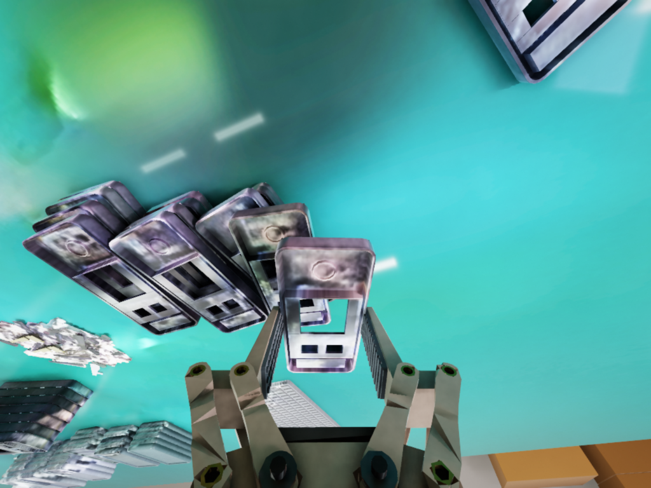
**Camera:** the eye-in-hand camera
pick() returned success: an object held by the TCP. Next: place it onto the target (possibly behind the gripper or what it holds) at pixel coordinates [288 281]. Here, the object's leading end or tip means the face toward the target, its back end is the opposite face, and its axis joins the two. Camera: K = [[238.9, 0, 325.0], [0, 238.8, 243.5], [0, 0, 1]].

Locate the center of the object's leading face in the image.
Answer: (322, 310)

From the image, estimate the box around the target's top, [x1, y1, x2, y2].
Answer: [223, 207, 332, 330]

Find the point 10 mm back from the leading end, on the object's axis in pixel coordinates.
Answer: (322, 322)

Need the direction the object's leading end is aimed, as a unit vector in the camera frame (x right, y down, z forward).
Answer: [-0.02, -0.57, 0.82]

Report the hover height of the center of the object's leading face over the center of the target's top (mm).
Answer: 28.6

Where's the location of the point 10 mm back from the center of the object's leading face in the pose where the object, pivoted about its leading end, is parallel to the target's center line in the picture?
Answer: (322, 322)

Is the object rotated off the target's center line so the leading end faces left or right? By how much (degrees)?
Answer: 0.1° left

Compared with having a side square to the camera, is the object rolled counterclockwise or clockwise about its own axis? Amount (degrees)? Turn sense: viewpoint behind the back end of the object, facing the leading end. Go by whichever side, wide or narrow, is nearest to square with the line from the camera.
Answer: 1.8° clockwise

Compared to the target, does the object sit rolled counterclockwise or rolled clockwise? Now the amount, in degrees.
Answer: 10.3° clockwise

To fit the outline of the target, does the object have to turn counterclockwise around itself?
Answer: yes

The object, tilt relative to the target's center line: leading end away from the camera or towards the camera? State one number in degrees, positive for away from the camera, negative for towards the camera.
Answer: 2.9

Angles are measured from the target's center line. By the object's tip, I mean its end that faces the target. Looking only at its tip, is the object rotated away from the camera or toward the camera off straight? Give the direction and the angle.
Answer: Away from the camera, 2.9°

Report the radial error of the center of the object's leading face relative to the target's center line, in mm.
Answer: 28.6
